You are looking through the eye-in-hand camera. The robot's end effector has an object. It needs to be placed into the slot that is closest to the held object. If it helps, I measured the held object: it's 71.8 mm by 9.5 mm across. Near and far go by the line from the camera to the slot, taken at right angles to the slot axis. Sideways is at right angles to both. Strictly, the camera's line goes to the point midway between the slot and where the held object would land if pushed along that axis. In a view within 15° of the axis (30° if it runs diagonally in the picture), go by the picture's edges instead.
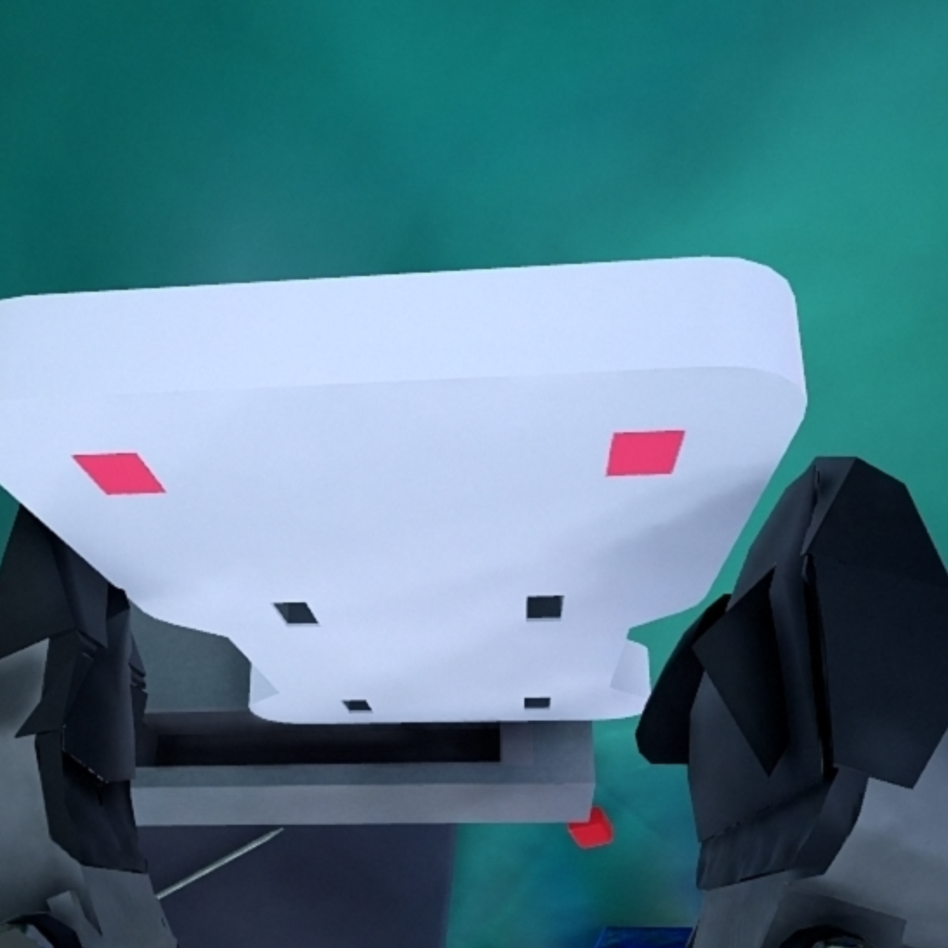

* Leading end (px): (451, 697)
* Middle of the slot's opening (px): (310, 736)
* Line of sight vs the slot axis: 21.0°
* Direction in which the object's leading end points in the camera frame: [0.10, 0.29, 0.95]
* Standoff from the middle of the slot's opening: 2.4 mm
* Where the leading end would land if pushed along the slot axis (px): (452, 701)
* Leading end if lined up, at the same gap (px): (308, 733)

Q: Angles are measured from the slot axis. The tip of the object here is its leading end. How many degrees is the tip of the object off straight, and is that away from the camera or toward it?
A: 5.7°, away from the camera

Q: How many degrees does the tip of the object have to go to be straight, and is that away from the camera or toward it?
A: 5.7°, toward the camera
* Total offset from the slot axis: 28.3 mm
